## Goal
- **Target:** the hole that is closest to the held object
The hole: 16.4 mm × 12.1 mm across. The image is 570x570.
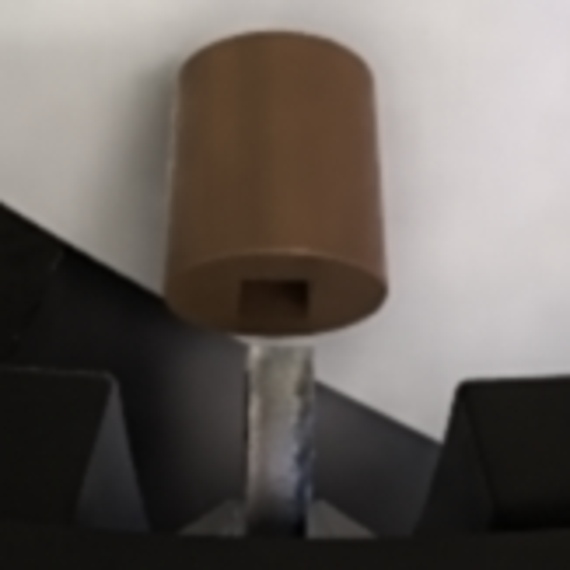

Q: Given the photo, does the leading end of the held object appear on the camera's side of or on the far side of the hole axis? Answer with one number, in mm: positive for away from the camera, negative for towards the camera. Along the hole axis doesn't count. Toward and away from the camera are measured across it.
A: -1.7
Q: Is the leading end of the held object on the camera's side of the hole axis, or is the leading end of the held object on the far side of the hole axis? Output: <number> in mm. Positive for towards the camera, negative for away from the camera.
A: 1.7
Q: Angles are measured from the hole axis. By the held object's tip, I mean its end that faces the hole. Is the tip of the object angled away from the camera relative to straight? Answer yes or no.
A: no
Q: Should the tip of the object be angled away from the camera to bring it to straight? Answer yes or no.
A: yes
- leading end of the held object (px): (279,347)
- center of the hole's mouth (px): (275,299)
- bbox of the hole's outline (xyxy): [237, 279, 316, 317]
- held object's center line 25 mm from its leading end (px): (276,500)
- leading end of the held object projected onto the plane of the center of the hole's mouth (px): (279,295)
